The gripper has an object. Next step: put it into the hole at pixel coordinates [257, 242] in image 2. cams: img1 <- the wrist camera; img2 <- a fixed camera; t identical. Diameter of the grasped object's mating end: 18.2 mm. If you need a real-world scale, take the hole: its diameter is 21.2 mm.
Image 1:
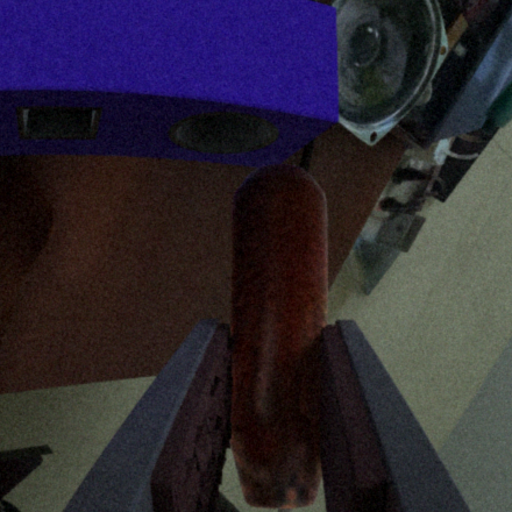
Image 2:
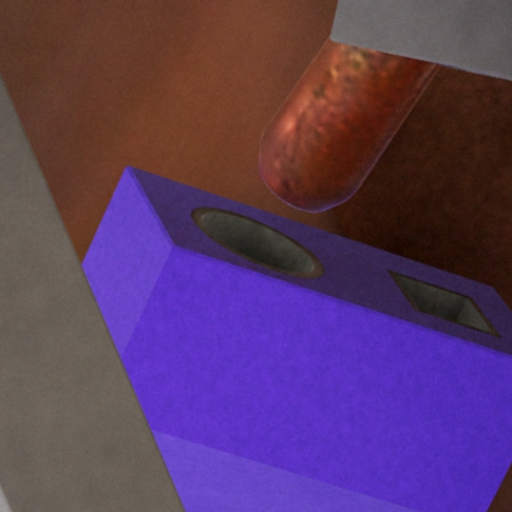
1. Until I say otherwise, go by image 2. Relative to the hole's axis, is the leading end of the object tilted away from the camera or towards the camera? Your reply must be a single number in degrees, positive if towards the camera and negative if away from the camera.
-7
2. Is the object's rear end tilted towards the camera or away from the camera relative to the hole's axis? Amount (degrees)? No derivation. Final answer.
towards, 7°
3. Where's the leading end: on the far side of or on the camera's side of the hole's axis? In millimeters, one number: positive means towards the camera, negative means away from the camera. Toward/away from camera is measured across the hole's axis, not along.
19.0
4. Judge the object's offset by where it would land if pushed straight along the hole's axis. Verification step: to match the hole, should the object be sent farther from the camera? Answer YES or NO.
YES
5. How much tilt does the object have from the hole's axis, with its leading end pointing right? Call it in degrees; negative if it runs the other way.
-9
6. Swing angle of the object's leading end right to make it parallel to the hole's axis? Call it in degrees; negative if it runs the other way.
9
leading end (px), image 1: [280, 176]
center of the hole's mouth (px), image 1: [223, 134]
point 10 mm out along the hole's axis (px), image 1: [222, 174]
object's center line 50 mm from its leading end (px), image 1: [275, 430]
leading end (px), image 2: [289, 191]
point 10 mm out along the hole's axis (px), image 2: [281, 191]
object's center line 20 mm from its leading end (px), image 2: [354, 97]
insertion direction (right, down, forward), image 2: [-0.39, 0.86, 0.33]
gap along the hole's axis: 15.6 mm
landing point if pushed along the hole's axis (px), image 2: [250, 273]
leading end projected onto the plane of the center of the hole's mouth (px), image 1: [280, 107]
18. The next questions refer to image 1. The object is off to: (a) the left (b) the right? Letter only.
b
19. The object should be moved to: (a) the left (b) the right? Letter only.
a
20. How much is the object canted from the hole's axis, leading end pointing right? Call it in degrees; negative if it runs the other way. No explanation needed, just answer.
1
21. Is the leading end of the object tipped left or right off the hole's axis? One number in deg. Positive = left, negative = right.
-1
